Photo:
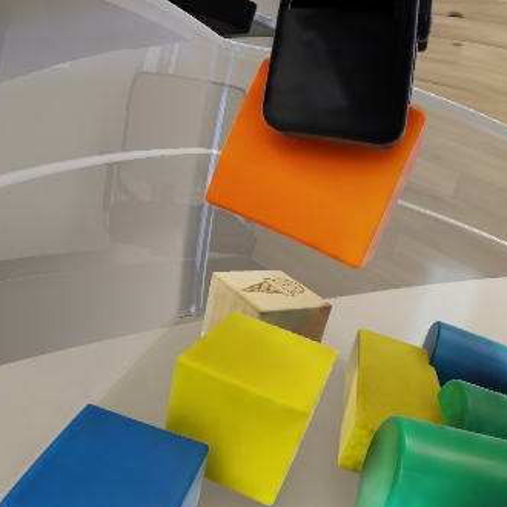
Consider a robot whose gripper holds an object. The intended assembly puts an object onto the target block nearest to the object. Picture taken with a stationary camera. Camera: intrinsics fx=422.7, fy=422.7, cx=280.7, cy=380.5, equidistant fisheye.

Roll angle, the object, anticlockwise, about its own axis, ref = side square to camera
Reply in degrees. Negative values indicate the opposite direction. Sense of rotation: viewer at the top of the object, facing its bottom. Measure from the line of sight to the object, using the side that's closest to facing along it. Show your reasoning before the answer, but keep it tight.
Across its bottom, its midline runs from (231, 205) to (364, 267)
Square to the camera, that would run from (226, 205) to (364, 265)
So it's rolled about 13° clockwise
=> -13
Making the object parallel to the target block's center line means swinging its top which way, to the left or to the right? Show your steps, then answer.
Bottom at (296, 234)
10 mm back along its center line: (316, 189)
If it were straight, that would be at (309, 186)
The difference has a component of 8.2 px to the right
At about 5.16 px/mm, that's 8.2 / 5.16 = 1.6 mm
Its top leans asin(1.6 / 10) = 9° that way, so its bottom points to the left
=> left
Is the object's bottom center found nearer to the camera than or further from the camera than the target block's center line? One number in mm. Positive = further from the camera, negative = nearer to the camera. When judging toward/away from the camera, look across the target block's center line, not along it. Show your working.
Bottom at (296, 234), target block at (265, 351)
Gap along the axis ≈ 27.7 mm
Pushed straight on, it lands at (265, 351)
Its miss has a component of 0.1 px nearer to the camera
Scale that way ≈ 2.12 px/mm
Offset = 0.1 / 2.12 = 0.0 mm
=> 0.0
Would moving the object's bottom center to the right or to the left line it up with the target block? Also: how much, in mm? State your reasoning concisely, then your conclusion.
Bottom at (296, 234), target block at (265, 351)
Gap along the axis ≈ 27.7 mm
Pushed straight on, it lands at (265, 351)
Its miss has a component of 0.2 px to the left
Scale that way ≈ 4.42 px/mm
Offset = 0.2 / 4.42 = 0.0 mm
=> 0.0 mm
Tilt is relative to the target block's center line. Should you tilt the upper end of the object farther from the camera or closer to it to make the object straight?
closer
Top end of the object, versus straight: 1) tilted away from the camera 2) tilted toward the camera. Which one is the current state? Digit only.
1
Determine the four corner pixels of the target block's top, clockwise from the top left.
(174, 356), (233, 309), (340, 348), (310, 410)
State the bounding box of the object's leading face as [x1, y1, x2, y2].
[200, 200, 369, 271]
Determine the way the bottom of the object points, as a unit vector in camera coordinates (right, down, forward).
[-0.40, 0.83, 0.40]
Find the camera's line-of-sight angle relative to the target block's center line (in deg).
61
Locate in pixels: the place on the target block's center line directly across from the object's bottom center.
(296, 234)
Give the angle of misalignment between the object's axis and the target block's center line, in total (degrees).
12
